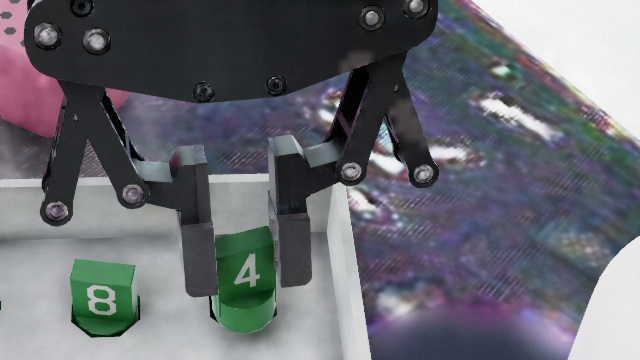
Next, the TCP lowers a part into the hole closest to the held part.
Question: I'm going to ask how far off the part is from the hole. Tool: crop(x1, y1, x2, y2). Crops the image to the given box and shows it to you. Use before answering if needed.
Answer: crop(160, 190, 330, 360)
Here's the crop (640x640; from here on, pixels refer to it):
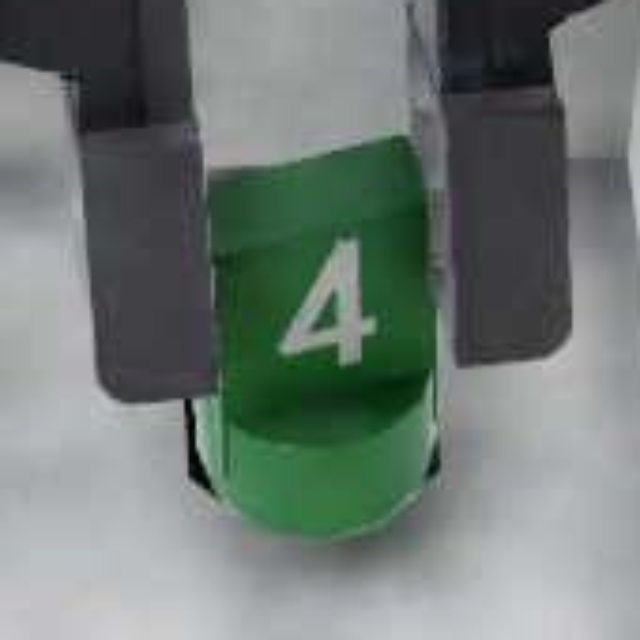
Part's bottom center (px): (318, 464)
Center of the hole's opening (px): (311, 430)
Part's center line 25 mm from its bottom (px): (310, 214)
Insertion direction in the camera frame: [-0.08, 0.66, 0.75]
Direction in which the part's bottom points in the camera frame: [-0.02, 0.73, 0.68]
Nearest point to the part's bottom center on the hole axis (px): (313, 403)
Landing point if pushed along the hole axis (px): (316, 491)
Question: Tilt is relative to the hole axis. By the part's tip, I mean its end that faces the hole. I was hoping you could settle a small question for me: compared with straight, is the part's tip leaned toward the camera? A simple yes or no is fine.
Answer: Yes
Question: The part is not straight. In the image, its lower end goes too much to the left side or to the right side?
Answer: right
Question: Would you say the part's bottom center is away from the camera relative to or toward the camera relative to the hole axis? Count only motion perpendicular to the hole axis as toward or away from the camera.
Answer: Toward
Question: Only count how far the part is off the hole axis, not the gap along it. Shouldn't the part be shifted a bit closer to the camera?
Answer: No
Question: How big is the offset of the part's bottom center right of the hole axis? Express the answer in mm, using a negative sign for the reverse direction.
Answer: 0.6
